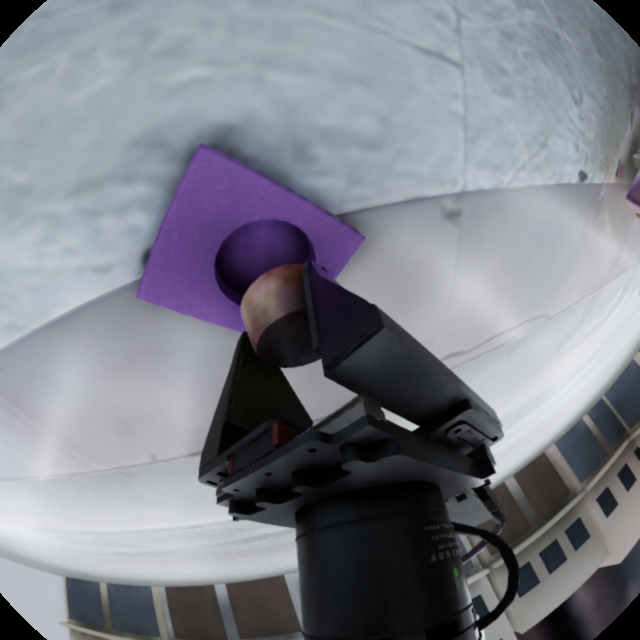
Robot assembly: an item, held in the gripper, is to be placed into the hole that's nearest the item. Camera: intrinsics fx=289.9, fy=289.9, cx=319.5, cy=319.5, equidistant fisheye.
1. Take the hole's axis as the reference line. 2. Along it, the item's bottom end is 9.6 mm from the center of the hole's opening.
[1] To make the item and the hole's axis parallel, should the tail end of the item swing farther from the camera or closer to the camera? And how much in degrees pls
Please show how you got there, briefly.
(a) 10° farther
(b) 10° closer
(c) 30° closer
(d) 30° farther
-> If it were straight, the item would be seen about 37° from end-on
It's seen about 47° from end-on
Its tail end leans 47 - 37 = 10° farther from the camera, so its leading end points closer to the camera
Final answer: b
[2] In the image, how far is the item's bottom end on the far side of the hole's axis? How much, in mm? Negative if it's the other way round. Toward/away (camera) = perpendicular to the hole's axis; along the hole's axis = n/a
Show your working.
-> Leading end at [288, 300], hole at [266, 267]
Gap along the axis ≈ 9.6 mm
Pushed straight in, it lands at [284, 291]
Its miss has a component of 28.6 px farther from the camera
Scale that way ≈ 1.46 px/mm
Offset = 28.6 / 1.46 = 19.6 mm
Final answer: 19.6
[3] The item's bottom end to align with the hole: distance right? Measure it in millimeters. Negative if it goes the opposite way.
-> -5.9
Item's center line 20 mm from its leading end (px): [297, 326]
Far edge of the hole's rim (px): [279, 306]
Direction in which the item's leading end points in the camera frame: [-0.32, -0.72, 0.61]
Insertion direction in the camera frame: [-0.29, -0.61, 0.74]
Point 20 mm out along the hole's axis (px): [271, 286]
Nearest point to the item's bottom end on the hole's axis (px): [268, 276]
